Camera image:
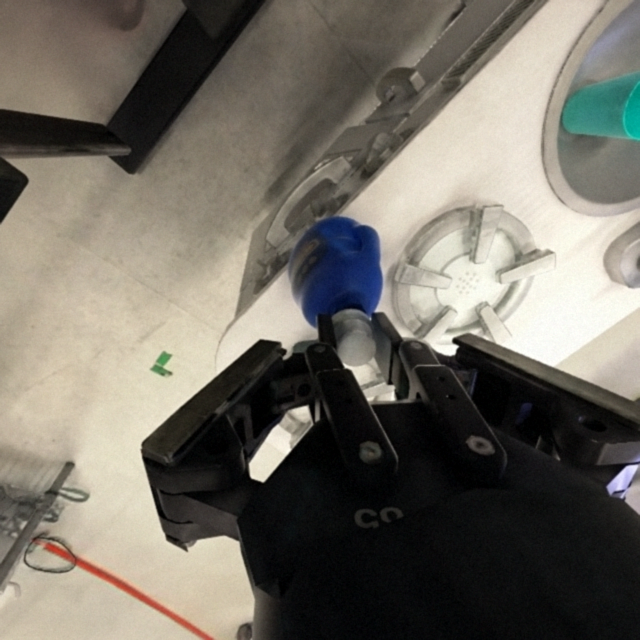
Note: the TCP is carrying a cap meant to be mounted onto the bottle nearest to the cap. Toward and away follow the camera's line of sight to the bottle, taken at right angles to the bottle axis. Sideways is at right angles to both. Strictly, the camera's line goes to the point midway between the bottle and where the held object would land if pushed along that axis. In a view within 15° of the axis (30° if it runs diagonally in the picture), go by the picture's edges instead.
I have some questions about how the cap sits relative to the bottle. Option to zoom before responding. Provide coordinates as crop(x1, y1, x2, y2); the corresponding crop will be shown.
crop(310, 270, 410, 370)
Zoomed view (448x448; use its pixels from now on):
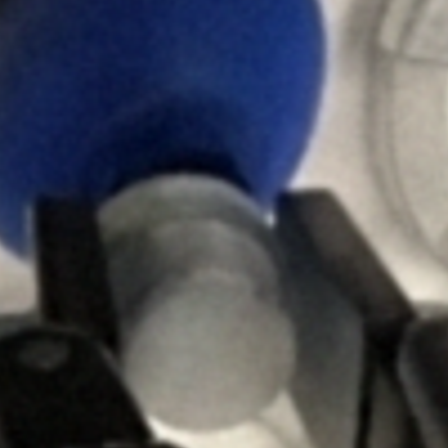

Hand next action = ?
Swing the cap's tail end 6 degrees away from the viewer, pivoting on its leading end. Move the cap 0.26 cm to the right and 0.36 cm toward the viewer. Then guide it straight on.

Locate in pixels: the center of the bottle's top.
(177, 215)

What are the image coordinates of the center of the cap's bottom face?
(175, 266)

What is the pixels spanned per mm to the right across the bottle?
8.2

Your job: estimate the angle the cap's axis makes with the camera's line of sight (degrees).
27 degrees

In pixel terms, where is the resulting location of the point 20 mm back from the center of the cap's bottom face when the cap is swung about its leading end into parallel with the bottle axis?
(213, 358)

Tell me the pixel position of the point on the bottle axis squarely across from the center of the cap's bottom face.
(186, 234)

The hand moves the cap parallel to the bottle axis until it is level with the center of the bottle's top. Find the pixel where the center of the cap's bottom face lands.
(167, 246)
